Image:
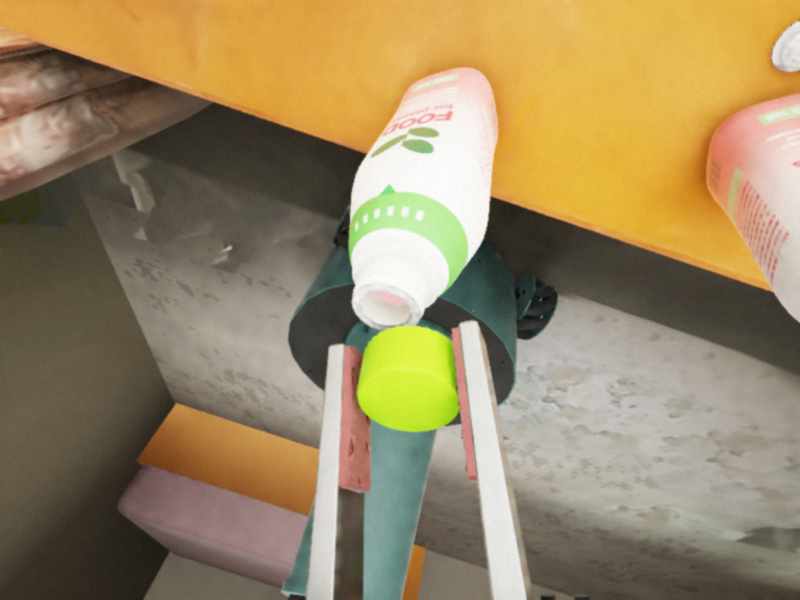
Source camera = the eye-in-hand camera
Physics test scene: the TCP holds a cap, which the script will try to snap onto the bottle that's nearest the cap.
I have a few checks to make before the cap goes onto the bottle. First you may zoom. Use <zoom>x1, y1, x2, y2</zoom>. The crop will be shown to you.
<zoom>280, 260, 550, 530</zoom>
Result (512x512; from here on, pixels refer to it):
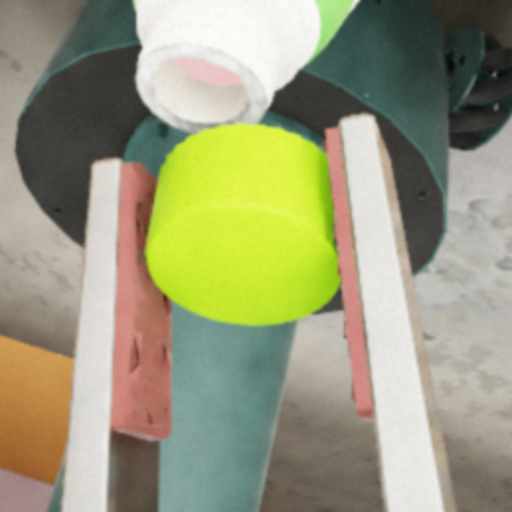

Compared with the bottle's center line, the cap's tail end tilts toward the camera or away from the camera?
toward

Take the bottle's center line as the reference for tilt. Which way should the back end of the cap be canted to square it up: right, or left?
It should be canted left.

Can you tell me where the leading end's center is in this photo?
(250, 191)

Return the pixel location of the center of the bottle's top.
(200, 93)

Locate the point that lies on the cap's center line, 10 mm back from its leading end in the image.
(246, 239)

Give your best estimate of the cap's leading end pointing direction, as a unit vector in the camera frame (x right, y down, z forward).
[0.10, -0.63, 0.77]

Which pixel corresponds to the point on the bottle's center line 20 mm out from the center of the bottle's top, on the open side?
(171, 179)

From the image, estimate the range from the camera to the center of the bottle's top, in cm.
13.7 cm
